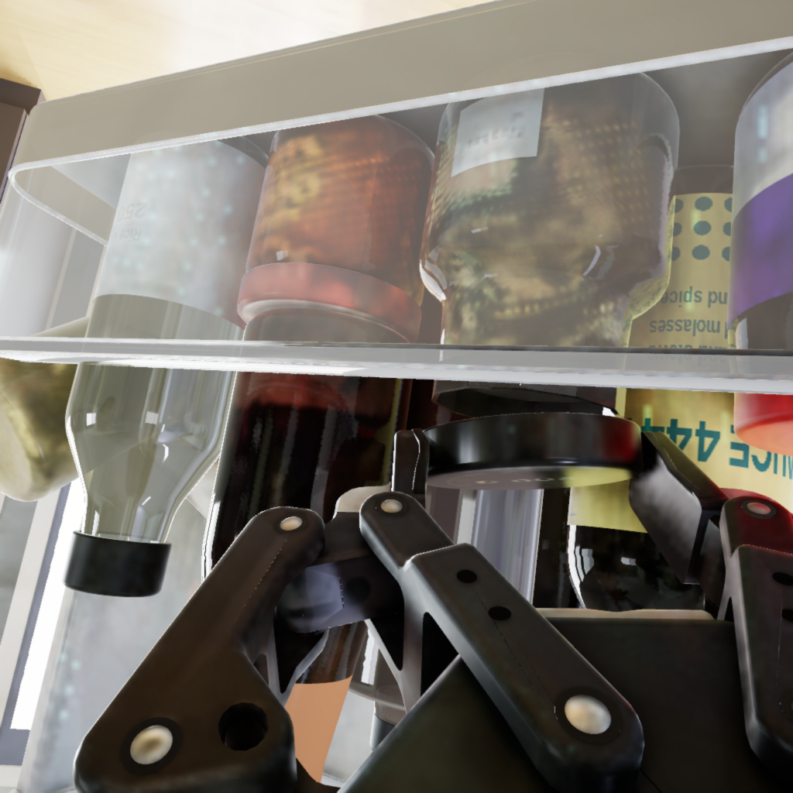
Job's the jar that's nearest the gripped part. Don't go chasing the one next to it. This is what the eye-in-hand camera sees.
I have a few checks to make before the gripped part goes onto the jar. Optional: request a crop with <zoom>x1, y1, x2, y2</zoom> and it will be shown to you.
<zoom>380, 260, 720, 600</zoom>
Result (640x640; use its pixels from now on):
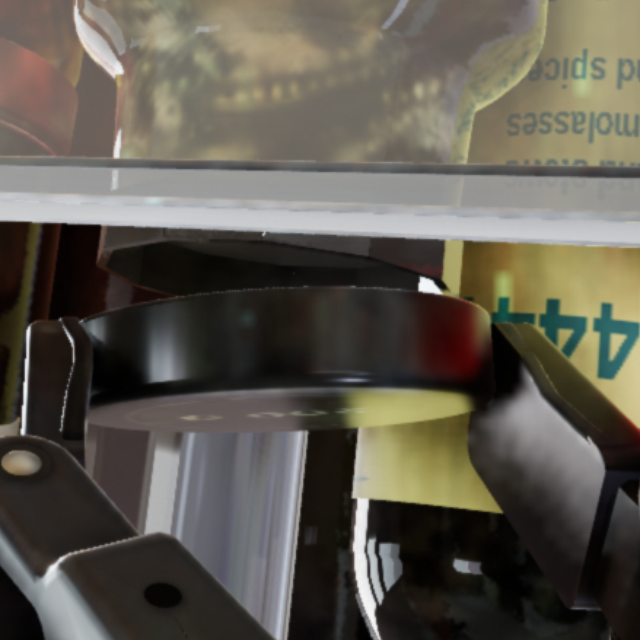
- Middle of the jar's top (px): (269, 284)
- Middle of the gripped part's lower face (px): (269, 330)
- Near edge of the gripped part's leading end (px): (274, 286)
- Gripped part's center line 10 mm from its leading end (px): (273, 399)
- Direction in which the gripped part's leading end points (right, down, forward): [-0.01, -0.97, 0.24]
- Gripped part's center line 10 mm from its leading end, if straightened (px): (261, 399)
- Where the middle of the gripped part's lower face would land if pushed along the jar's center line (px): (275, 279)
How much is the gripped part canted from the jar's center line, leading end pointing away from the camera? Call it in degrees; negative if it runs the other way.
1
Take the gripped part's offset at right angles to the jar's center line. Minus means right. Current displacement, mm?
-0.7 mm
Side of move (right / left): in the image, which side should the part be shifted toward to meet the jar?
Left
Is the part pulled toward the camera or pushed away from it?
pulled
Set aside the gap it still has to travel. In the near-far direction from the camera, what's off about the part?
It's too near the camera.
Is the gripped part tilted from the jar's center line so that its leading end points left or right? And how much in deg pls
Left, 10°
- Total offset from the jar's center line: 4.4 mm
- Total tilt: 10°
